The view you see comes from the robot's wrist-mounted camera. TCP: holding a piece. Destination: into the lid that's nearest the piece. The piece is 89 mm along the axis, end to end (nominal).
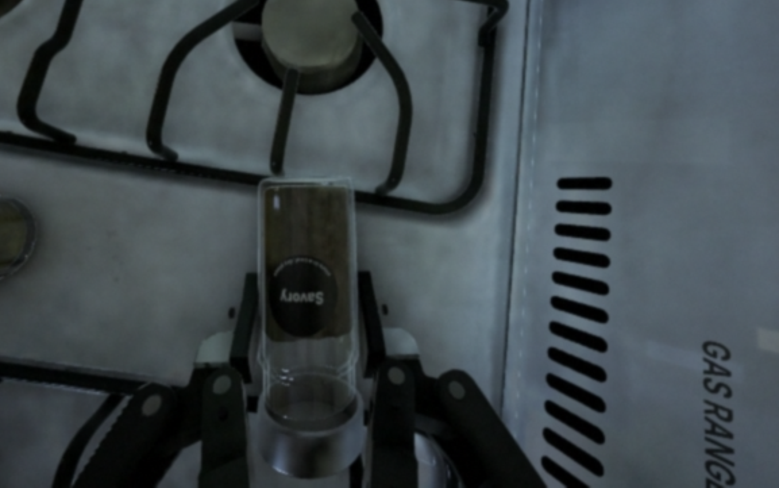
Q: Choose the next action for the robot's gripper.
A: Swing the piece's rear end 3.4° to the right and 2.2° further from the camera, pivoting on its leading end. Move the piece 0.8 mm to the right and 1.7 mm further from the camera. Then push it straight in.
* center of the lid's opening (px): x=311, y=398
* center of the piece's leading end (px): x=309, y=388
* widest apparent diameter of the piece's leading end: 92 px
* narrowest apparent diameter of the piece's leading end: 57 px
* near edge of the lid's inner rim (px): x=310, y=431
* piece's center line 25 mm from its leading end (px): x=308, y=326
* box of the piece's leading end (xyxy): [263, 363, 355, 421]
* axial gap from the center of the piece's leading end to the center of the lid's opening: 4.8 mm
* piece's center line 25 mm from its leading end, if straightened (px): x=312, y=325
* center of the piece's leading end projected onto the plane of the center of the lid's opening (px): x=309, y=400
